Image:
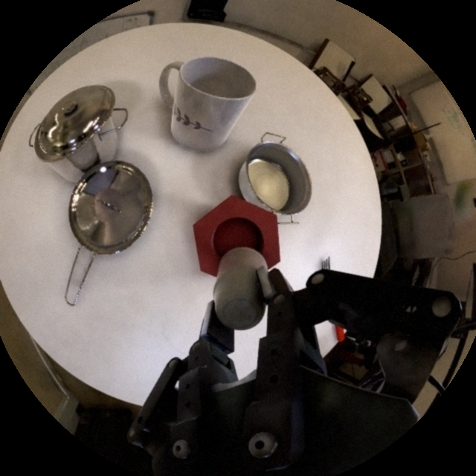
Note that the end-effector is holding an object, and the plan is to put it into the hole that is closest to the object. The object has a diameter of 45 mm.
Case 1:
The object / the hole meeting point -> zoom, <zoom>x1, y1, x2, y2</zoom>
<zoom>160, 160, 320, 320</zoom>
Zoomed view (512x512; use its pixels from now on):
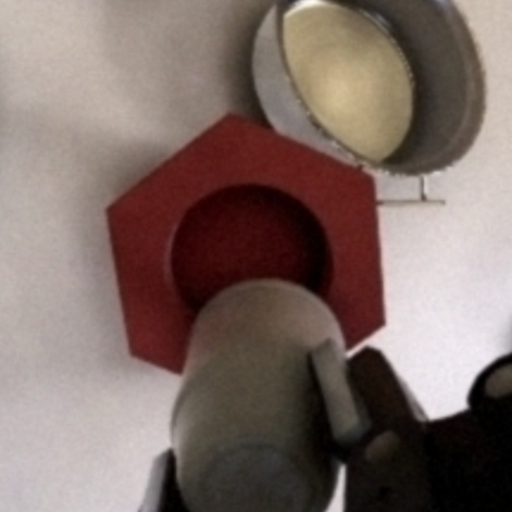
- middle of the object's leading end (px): x=266, y=353
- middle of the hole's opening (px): x=248, y=269
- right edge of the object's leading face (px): x=343, y=347
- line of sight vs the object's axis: 20°
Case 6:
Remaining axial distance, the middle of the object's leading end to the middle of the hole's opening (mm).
Hard to tell from nearly end-on: about 0 to 10 mm. A look from the side would help.
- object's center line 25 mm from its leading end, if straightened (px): x=270, y=389
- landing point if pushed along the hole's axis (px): x=265, y=347
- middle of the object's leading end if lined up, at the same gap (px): x=249, y=273
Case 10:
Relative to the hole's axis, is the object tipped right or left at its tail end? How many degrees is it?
left, 4°
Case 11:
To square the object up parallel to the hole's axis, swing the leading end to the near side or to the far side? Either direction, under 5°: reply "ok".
ok
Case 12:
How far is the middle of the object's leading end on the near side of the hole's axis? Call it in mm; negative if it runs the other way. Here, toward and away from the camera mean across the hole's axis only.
-24.1
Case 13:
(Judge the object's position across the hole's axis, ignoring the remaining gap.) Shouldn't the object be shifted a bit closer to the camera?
Yes
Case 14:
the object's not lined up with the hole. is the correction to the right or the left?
to the left
